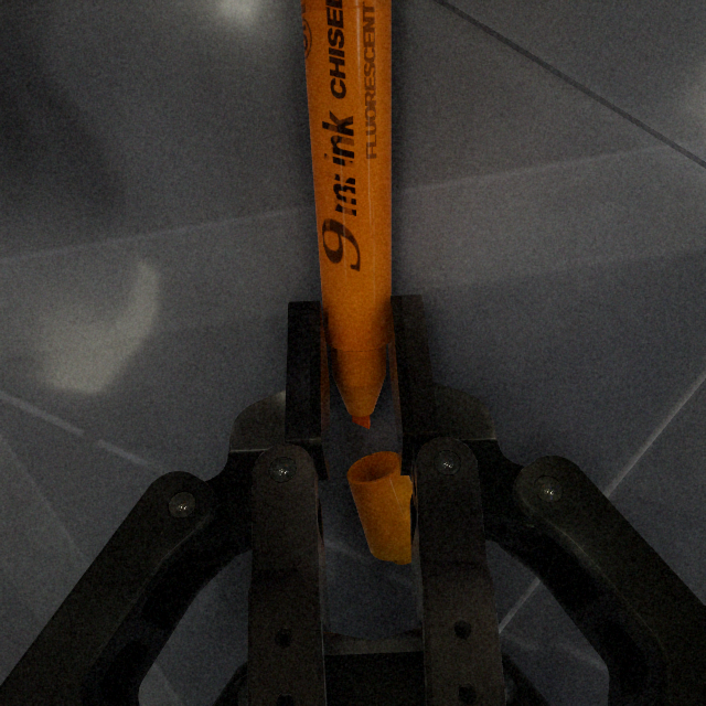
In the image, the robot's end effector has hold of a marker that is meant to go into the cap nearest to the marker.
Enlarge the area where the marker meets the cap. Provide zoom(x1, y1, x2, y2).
zoom(200, 270, 440, 510)
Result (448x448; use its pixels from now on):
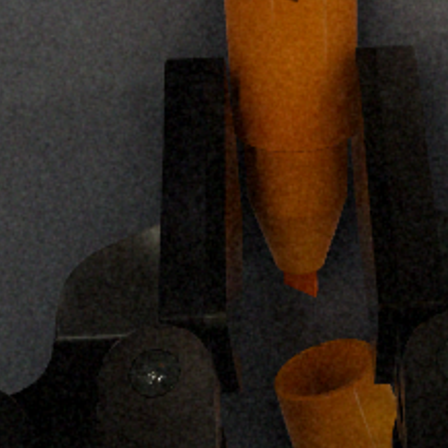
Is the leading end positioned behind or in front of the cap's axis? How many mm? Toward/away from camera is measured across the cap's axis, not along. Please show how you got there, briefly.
Leading end at (305, 293), cap at (325, 368)
Gap along the axis ≈ 11.6 mm
Pushed straight in, it lands at (329, 361)
Its miss has a component of 5.4 px away from the viewer
Scale that way ≈ 3.3 px/mm
Offset = 5.4 / 3.3 = 1.6 mm
=> 1.6 mm behind
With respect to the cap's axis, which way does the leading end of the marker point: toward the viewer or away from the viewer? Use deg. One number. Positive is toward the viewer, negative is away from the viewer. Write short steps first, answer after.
If it were straight, the marker would be seen about 65° from end-on
It's seen about 58° from end-on
Its back end leans 65 - 58 = 7° toward the viewer, so its leading end points away from the viewer
=> -7
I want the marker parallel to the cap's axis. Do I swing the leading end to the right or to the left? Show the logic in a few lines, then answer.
Leading end at (305, 293)
30 mm back along its center line: (298, 100)
If it were straight, that would be at (237, 104)
The difference has a component of 57.4 px to the right
At about 7.37 px/mm, that's 57.4 / 7.37 = 7.8 mm
Its back end leans asin(7.8 / 30) = 15° that way, so its leading end points to the left
=> Right
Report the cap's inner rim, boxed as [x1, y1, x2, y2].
[281, 342, 368, 395]
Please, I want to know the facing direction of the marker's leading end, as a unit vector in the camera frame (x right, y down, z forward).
[0.04, 0.91, 0.41]
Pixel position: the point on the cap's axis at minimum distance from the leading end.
(300, 300)
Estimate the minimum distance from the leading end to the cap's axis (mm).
1.9
